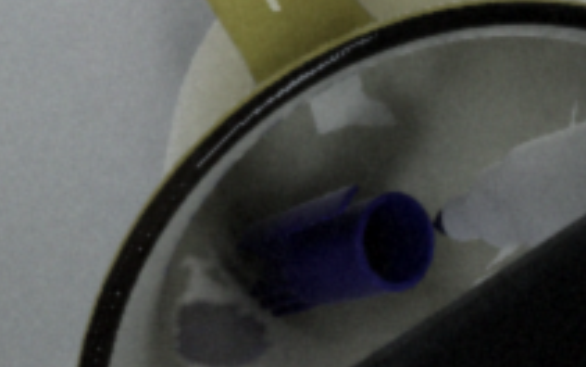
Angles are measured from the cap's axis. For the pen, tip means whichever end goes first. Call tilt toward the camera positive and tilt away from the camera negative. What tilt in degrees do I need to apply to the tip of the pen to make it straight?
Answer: +5°
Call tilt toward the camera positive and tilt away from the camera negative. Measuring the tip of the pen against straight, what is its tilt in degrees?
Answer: -5°
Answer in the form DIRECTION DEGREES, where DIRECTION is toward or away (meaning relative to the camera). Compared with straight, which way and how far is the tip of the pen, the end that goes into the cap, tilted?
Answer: away 5
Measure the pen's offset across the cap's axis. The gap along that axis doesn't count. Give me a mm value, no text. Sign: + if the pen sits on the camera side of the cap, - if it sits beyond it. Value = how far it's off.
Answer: -4.3
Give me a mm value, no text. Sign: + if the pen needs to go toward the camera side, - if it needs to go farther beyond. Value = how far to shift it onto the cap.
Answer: 4.3
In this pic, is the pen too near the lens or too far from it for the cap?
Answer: Too far
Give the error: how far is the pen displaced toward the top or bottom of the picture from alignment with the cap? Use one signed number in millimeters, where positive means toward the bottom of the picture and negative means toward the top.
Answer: -0.8 mm
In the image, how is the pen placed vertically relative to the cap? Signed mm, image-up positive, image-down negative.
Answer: +0.8 mm
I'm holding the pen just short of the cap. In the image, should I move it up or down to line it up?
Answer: down
